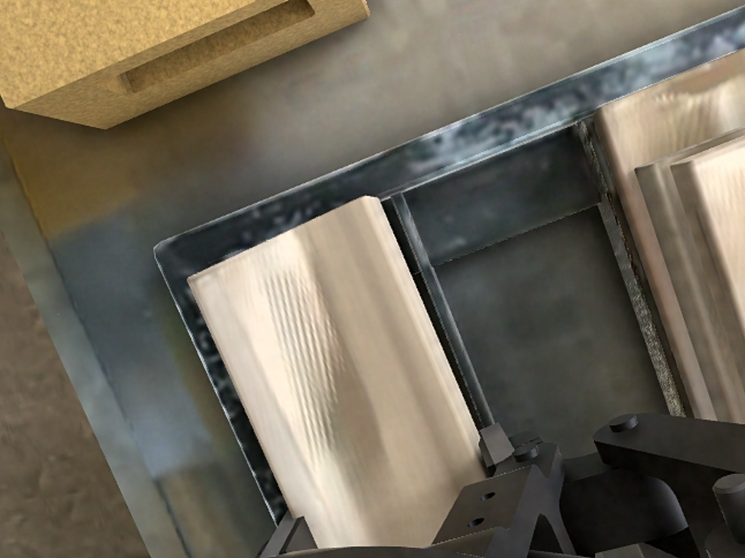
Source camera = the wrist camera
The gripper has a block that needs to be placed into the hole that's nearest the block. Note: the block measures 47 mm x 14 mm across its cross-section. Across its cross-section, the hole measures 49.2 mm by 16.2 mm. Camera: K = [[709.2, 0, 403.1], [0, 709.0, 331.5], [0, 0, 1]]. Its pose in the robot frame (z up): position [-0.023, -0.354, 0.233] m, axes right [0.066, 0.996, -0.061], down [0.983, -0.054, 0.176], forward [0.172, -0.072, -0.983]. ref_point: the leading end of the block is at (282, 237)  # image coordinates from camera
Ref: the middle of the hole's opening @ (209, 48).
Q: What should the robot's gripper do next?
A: Tilt the block's tail end 5 degrees farther from the camera, pivoting on its leading end. Twist it 6 degrees clockwise, as seen from its tail end. Move the block 0.8 mm right. Then slide it straight in.

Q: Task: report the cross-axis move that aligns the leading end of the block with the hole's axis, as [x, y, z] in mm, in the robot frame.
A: [-0.2, 0.8, -0.1]

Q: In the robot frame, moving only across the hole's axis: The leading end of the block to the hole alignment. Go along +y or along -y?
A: +y

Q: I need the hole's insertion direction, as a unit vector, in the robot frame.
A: [-0.95, -0.30, 0.00]

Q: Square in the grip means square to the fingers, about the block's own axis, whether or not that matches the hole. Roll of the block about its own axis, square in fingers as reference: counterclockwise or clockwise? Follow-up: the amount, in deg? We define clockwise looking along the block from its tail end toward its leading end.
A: 10 degrees counterclockwise

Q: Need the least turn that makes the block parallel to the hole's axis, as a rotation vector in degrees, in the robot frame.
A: [-1, 4, -2]

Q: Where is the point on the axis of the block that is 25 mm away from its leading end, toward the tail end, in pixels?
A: (325, 336)

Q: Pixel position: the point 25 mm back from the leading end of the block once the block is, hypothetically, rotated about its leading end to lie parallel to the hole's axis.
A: (322, 337)

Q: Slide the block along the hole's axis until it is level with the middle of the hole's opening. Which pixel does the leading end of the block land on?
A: (205, 50)

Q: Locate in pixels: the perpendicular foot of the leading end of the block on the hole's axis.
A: (285, 236)

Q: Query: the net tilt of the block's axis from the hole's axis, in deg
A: 5
